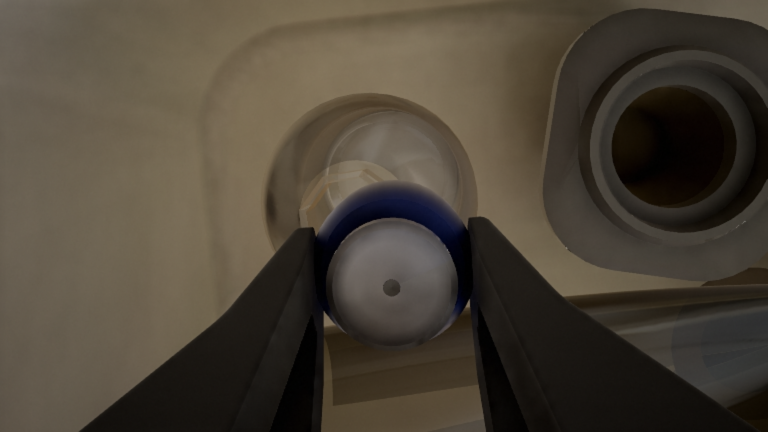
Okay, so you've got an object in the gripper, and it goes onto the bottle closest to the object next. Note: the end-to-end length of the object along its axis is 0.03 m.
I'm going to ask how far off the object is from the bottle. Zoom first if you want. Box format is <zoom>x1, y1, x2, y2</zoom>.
<zoom>270, 60, 590, 380</zoom>
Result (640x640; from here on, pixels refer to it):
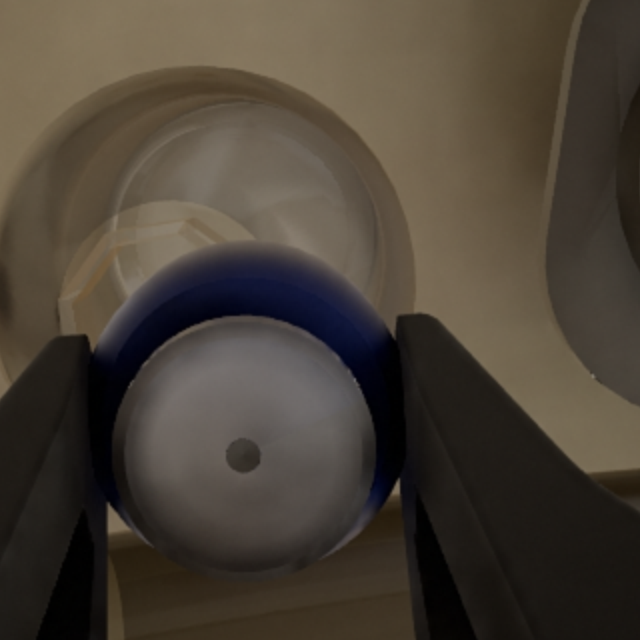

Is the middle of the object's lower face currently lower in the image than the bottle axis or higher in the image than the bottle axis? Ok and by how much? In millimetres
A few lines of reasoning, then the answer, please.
Leading end at (248, 389), bottle at (161, 325)
Gap along the axis ≈ 18.1 mm
Pushed straight on, it lands at (255, 363)
Its miss has a component of 37.9 px toward the bottom of the picture
Scale that way ≈ 9.98 px/mm
Offset = 37.9 / 9.98 = 3.8 mm
Answer: Lower, 3.8 mm

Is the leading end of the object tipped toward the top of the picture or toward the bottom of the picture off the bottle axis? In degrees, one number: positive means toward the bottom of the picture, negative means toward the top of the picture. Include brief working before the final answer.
Leading end at (248, 389)
30 mm back along its center line: (243, 455)
If it were straight, that would be at (231, 452)
The difference has a component of 3.1 px toward the bottom of the picture
At about 14.35 px/mm, that's 3.1 / 14.35 = 0.2 mm
Its tail end leans asin(0.2 / 30) = 0° that way
Answer: 0

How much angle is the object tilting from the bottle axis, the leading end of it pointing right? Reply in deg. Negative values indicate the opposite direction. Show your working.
Leading end at (248, 389)
30 mm back along its center line: (243, 455)
If it were straight, that would be at (231, 452)
The difference has a component of 12.0 px right
At about 14.53 px/mm, that's 12.0 / 14.53 = 0.8 mm
Its tail end leans asin(0.8 / 30) = 2° that way, so its leading end points left
Answer: -2

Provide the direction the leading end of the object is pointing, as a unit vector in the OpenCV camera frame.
[0.02, -0.10, 0.99]
